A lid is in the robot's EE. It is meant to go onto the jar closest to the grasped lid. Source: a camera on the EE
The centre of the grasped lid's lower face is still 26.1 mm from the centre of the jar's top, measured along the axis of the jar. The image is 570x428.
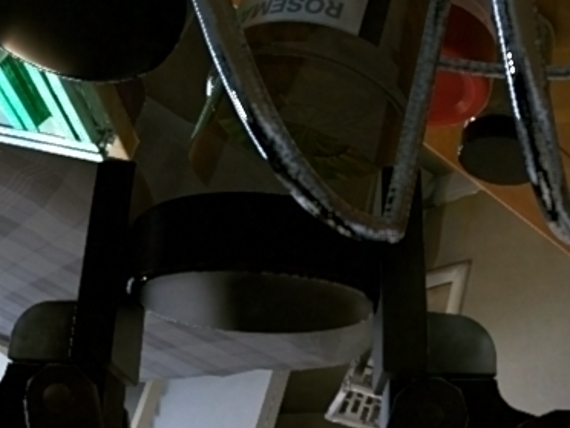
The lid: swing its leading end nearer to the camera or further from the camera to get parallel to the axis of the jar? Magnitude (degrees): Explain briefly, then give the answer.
Leading end at [257, 240]
10 mm back along its center line: [254, 293]
If it were straight, that would be at [241, 289]
The difference has a component of 1.2 px further from the camera
At about 1.92 px/mm, that's 1.2 / 1.92 = 0.6 mm
Its back end leans asin(0.6 / 10) = 3° that way, so its leading end points nearer to the camera
Answer: further, 3°

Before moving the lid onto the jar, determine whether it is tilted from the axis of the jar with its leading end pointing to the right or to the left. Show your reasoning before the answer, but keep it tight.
Leading end at [257, 240]
10 mm back along its center line: [254, 293]
If it were straight, that would be at [241, 289]
The difference has a component of 14.0 px to the right
At about 5.71 px/mm, that's 14.0 / 5.71 = 2.5 mm
Its back end leans asin(2.5 / 10) = 14° that way, so its leading end points to the left
Answer: left

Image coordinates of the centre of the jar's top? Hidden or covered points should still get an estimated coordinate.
[306, 127]

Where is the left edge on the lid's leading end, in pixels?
[133, 228]

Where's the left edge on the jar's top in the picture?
[215, 98]

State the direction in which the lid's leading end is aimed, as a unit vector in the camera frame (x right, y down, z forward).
[0.03, -0.90, 0.43]

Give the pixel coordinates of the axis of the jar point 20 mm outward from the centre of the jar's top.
[277, 214]

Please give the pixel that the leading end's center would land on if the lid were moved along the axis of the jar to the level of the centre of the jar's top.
[296, 124]
